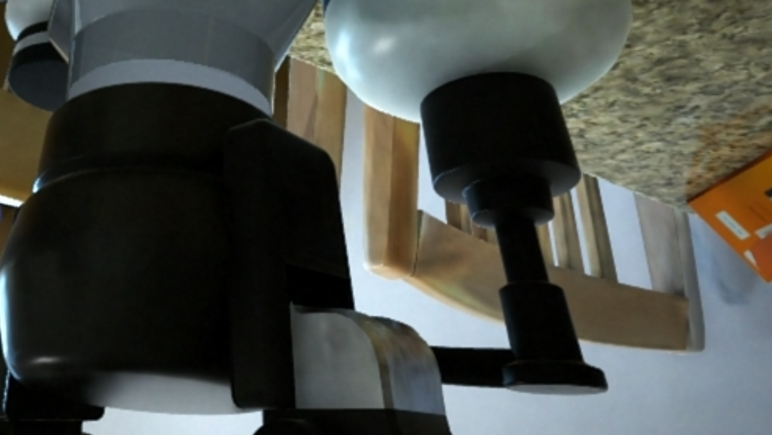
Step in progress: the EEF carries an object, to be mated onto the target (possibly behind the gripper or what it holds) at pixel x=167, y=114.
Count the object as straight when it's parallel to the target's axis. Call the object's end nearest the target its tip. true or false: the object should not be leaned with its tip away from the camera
true
